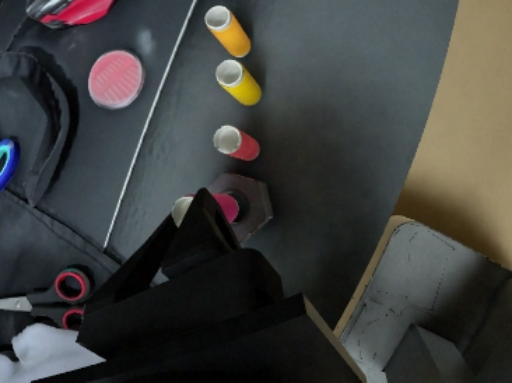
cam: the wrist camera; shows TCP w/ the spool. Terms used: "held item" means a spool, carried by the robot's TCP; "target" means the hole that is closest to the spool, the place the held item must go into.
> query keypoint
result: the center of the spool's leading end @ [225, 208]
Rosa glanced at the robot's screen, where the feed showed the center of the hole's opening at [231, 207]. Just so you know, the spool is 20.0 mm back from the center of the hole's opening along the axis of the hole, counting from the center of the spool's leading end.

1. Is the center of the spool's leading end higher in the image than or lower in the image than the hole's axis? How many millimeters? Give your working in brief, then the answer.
Leading end at [225, 208], hole at [231, 207]
Gap along the axis ≈ 20.0 mm
Pushed straight in, it lands at [234, 207]
Its miss has a component of 0.5 px toward the bottom of the picture
Scale that way ≈ 1.51 px/mm
Offset = 0.5 / 1.51 = 0.3 mm
So: 0.3 mm lower

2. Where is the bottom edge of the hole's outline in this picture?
[233, 223]

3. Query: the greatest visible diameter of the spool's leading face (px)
28

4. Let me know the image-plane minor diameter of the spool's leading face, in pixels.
26

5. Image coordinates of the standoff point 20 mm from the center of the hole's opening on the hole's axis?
[222, 208]
